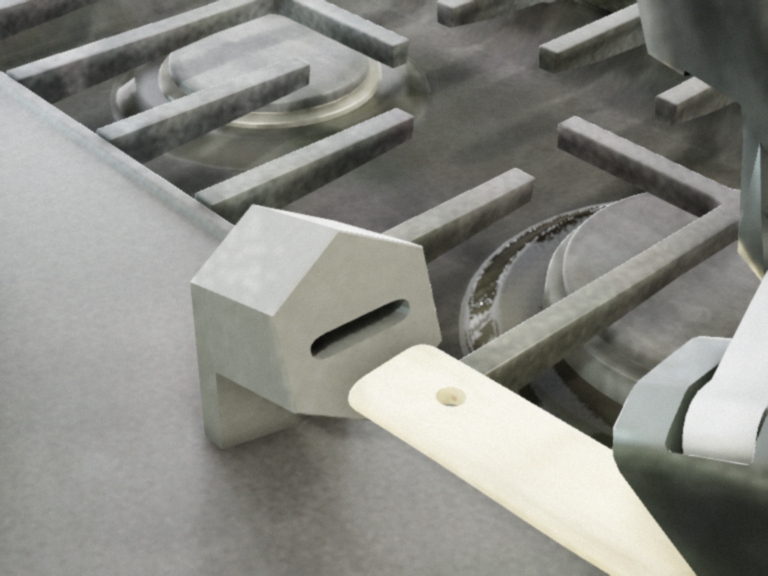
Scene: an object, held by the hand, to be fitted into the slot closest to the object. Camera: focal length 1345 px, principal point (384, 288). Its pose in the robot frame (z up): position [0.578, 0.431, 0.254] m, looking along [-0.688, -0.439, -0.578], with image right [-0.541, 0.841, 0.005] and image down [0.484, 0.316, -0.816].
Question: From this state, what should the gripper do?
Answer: Tilt the object's back end 7 degrees up in the image and 20 degrees towards the camera, pivoting on its leading end. Move the object 6.7 mm up in the image. Then push it straight in.

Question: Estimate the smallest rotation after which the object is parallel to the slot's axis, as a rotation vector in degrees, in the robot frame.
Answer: [18, -3, -10]

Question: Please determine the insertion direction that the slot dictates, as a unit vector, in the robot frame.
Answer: [-0.34, -0.89, -0.30]

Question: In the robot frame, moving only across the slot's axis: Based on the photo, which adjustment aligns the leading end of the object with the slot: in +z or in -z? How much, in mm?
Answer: +z, 4.9 mm

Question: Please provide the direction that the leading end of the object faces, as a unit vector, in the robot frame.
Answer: [-0.18, -0.98, 0.01]
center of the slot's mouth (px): (361, 328)
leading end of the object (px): (384, 371)
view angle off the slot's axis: 37 degrees
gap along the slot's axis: 13.5 mm
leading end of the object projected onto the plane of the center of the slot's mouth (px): (350, 356)
